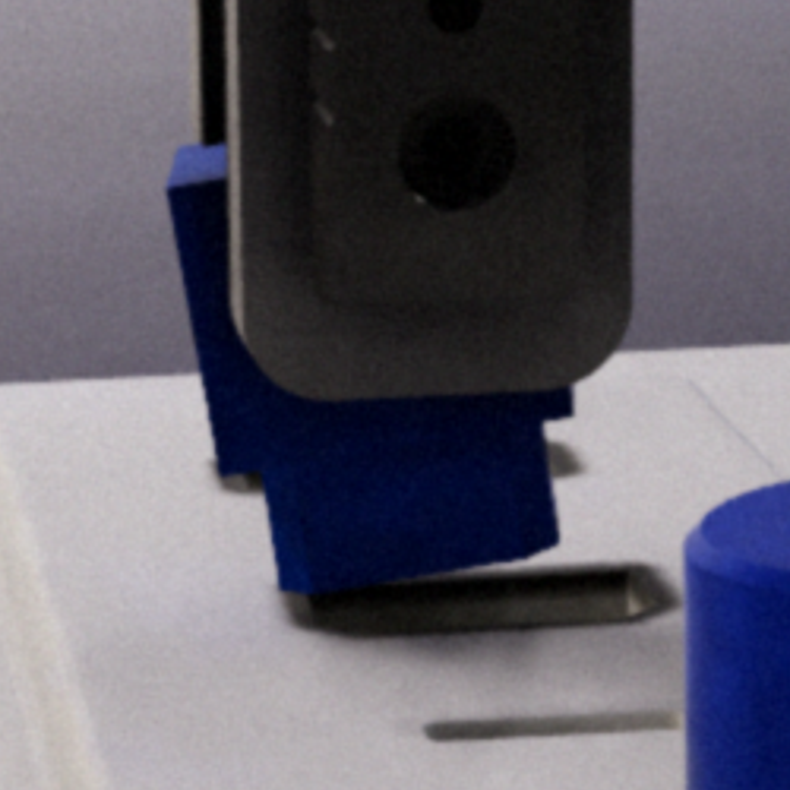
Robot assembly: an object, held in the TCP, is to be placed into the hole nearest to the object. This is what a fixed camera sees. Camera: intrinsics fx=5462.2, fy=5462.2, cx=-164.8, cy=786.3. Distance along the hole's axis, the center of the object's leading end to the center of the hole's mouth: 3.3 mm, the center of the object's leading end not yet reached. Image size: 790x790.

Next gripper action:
Swing the object's tail end 8° right and 2° to the far side, pivoting on its leading end. Turn it 9° counterclockwise, as seen from its tail end. Shift the object 3.5 mm right and 3.0 mm to the far side. Then push it straight in.

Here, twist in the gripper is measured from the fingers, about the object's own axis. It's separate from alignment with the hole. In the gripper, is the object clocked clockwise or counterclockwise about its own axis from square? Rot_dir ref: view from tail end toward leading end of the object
Clockwise

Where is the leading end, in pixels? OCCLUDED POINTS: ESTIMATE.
(419, 560)

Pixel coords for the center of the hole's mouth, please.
(479, 600)

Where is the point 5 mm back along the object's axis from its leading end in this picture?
(405, 479)

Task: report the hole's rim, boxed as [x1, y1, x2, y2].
[309, 570, 649, 630]

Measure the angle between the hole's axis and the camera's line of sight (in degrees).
76°

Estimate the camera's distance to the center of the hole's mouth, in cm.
32.9 cm

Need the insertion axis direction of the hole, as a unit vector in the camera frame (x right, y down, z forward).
[0.04, 0.96, 0.27]

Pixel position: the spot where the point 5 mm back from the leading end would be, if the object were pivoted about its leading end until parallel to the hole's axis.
(418, 477)

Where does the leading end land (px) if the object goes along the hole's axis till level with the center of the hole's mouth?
(420, 614)

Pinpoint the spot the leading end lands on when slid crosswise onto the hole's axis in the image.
(479, 547)

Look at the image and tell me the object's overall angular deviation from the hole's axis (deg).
9°
